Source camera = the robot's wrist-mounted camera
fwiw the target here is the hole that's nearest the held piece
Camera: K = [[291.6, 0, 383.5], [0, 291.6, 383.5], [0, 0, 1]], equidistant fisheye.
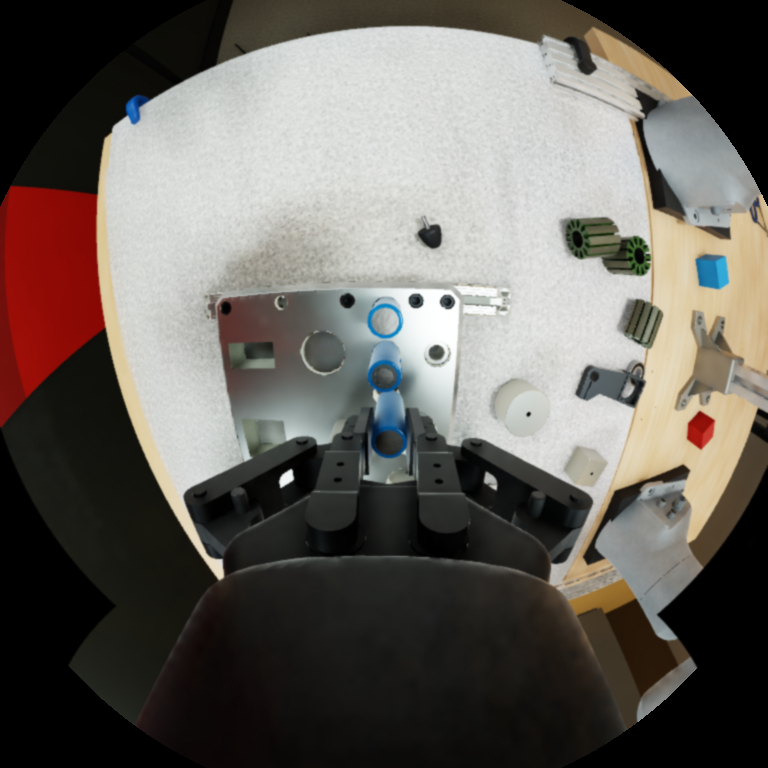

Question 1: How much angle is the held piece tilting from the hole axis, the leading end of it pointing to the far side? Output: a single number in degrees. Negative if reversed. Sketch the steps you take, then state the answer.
If it were straight, the held piece would be seen about 24° from end-on
It's seen about 19° from end-on
Its back end leans 24 - 19 = 5° to the near side, so its leading end points to the far side
Answer: 5
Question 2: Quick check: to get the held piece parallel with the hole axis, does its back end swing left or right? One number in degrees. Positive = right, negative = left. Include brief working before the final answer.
Leading end at (390, 401)
50 mm back along its center line: (389, 431)
If it were straight, that would be at (390, 438)
The difference has a component of 1.0 px left
At about 1.85 px/mm, that's 1.0 / 1.85 = 0.5 mm
Its back end leans asin(0.5 / 50) = 1° that way, so its leading end points right
Answer: 1
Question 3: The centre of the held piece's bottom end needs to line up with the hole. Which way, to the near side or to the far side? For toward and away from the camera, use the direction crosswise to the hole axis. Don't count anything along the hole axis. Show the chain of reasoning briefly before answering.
Leading end at (390, 401), hole at (385, 394)
Gap along the axis ≈ 6.8 mm
Pushed straight in, it lands at (390, 398)
Its miss has a component of 3.6 px to the far side
Scale that way ≈ 1.29 px/mm
Offset = 3.6 / 1.29 = 2.8 mm
Answer: Near side
